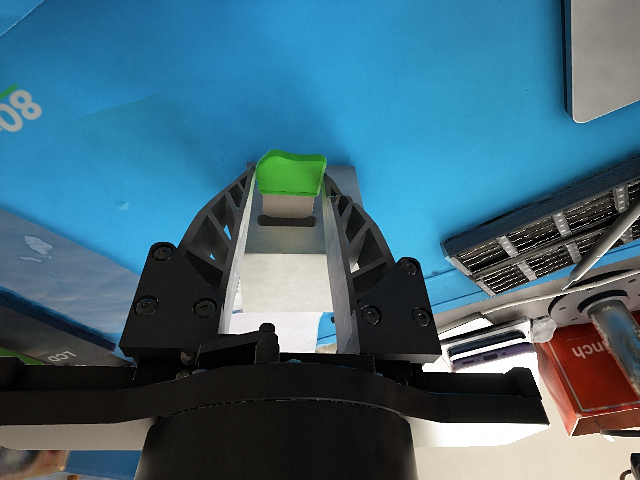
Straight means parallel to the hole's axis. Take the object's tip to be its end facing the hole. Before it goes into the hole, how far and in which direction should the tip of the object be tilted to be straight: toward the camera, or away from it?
13° toward the camera
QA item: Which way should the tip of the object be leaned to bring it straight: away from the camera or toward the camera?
The tip should be leaned 13° toward the camera.
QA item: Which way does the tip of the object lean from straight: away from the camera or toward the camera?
The tip leans 13° away from the camera.
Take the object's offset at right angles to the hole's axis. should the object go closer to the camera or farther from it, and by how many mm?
closer to the camera, 1.8 mm
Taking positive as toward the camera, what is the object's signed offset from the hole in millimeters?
-1.8 mm
